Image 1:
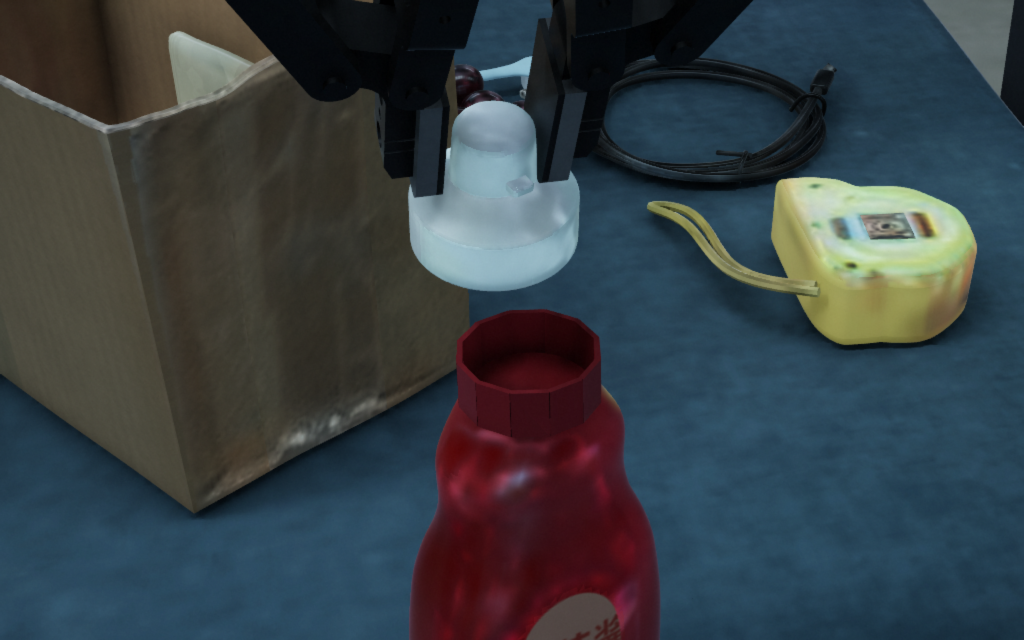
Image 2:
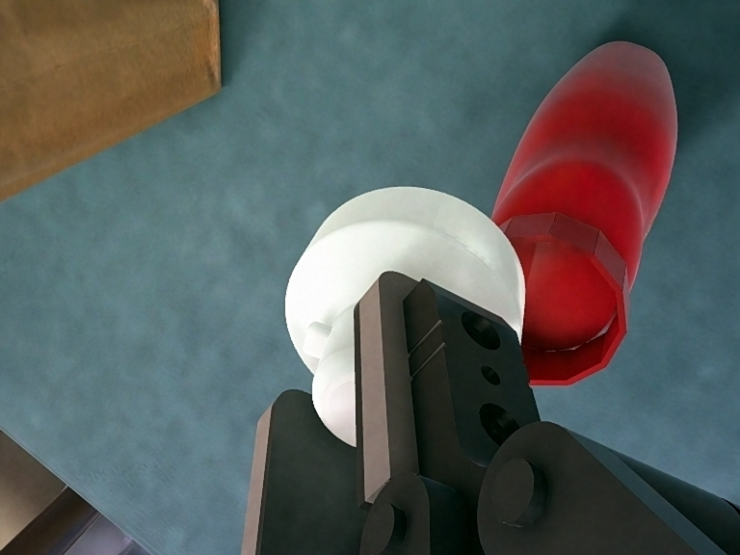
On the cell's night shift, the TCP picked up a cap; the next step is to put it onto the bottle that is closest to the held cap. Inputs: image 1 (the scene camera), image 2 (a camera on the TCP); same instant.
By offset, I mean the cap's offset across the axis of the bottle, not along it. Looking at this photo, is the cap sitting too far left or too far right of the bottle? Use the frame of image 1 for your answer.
It's sitting too far left.
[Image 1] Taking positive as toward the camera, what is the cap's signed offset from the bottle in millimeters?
-23.6 mm
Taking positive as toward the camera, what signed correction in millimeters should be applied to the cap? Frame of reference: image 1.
+23.6 mm
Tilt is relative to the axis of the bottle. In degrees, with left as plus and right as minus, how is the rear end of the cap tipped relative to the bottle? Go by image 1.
-2°
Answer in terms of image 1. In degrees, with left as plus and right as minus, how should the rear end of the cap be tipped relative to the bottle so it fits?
+2°
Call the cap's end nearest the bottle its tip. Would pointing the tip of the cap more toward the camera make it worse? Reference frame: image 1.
No
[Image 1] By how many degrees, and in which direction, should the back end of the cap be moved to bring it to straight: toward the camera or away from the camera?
8°, away from the camera
